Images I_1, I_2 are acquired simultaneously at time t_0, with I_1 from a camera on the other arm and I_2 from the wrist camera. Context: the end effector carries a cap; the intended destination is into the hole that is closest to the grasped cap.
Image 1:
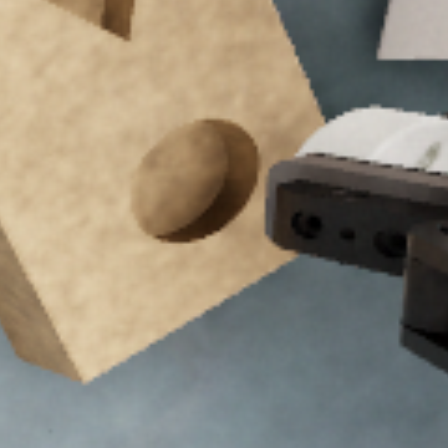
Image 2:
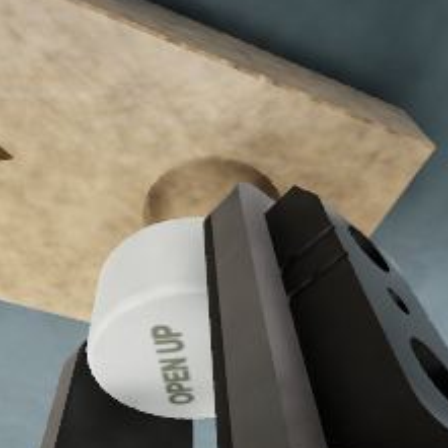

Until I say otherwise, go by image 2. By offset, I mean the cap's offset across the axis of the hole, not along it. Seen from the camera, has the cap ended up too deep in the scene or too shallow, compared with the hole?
Too shallow

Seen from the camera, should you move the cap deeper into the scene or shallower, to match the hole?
Deeper

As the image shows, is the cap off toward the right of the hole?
No

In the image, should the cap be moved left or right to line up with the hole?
Right

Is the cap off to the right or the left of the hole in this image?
The left

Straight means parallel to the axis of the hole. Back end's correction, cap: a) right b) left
b
